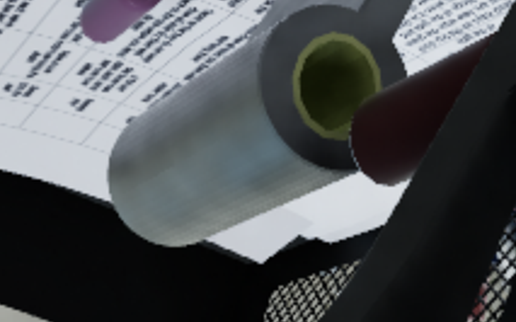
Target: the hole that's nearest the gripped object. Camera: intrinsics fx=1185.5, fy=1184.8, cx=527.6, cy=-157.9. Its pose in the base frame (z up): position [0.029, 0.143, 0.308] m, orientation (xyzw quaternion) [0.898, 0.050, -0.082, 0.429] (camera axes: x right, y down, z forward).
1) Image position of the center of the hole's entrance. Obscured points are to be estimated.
(338,85)
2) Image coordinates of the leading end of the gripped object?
(376,143)
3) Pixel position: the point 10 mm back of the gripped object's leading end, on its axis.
(429,118)
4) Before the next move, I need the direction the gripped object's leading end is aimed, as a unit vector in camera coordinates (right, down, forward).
[-0.70, 0.44, 0.56]
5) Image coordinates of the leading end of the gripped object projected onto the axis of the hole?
(365,70)
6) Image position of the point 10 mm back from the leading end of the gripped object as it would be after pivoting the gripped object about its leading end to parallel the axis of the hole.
(420,123)
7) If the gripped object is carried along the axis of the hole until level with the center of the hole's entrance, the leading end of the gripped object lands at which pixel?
(348,156)
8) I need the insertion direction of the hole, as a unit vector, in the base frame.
[-0.59, -0.80, 0.00]
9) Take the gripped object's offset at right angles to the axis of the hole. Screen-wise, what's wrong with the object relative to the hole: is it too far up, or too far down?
It's too far down on the screen.
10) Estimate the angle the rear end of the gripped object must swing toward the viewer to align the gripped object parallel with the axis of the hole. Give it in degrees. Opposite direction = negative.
9
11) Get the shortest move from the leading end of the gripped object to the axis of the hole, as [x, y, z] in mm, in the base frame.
[-3.5, 2.6, -8.1]
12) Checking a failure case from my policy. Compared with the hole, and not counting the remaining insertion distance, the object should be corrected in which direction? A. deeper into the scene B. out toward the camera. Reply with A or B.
A
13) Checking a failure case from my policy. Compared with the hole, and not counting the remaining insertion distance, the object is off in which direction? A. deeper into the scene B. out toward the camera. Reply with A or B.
B
